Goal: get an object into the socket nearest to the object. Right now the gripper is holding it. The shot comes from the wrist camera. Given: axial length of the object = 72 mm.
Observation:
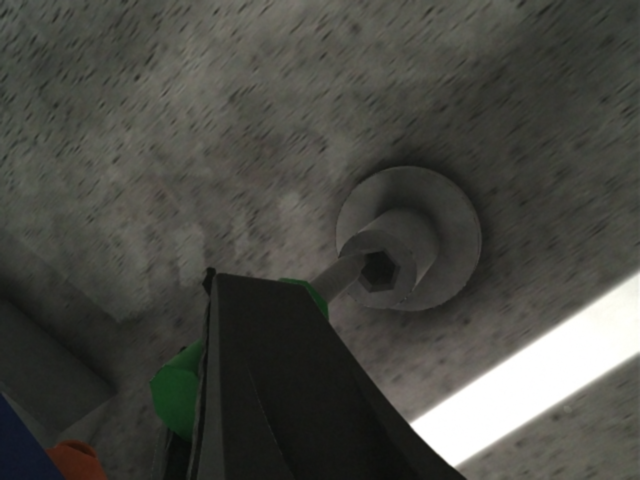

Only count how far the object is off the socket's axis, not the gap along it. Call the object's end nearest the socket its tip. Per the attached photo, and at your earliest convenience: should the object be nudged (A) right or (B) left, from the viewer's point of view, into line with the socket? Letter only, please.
A
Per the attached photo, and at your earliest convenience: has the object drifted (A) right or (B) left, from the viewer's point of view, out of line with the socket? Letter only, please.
B
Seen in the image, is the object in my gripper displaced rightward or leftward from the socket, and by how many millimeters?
Leftward, 3.4 mm
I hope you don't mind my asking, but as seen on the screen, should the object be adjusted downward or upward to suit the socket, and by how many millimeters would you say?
Downward, 3.9 mm
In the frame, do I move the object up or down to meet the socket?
down
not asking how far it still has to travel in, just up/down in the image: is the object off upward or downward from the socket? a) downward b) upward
b
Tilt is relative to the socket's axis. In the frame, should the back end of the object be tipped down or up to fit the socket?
up
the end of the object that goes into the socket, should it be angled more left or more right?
left
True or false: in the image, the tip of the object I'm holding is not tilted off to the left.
True
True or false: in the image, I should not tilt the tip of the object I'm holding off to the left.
False
